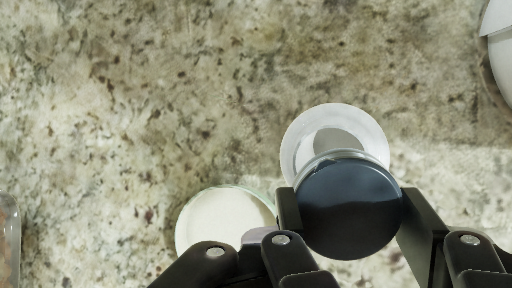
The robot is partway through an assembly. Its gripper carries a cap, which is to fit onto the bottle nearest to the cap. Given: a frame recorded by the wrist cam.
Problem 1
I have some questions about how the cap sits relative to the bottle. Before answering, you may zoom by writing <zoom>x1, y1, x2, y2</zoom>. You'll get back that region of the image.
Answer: <zoom>220, 38, 470, 288</zoom>
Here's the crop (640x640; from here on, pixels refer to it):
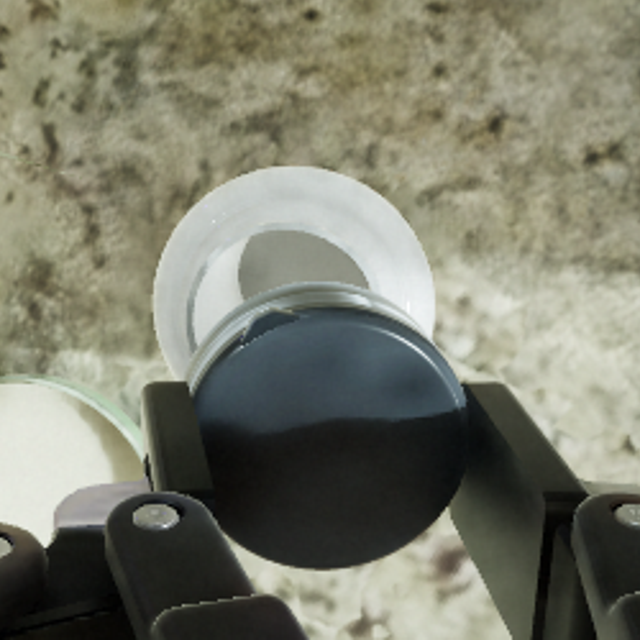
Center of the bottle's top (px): [283, 320]
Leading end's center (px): [312, 408]
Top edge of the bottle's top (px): [285, 220]
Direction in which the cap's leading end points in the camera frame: [0.03, -0.27, 0.96]
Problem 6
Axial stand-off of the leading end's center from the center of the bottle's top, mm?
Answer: Hard to tell from nearly end-on: about 2 to 22 mm. A side view would help.
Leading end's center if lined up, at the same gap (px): [280, 328]
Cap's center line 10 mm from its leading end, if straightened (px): [310, 421]
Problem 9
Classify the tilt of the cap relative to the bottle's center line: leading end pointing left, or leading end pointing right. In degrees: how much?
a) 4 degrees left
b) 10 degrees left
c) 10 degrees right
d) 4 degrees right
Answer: b
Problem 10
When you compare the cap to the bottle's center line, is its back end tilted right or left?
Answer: Right
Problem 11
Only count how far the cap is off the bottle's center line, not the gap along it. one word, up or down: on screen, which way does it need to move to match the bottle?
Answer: up
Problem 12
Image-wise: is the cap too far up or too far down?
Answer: Too far down
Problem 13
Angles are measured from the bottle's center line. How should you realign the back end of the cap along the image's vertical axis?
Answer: Tilt it up
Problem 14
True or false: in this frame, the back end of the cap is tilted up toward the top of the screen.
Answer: False
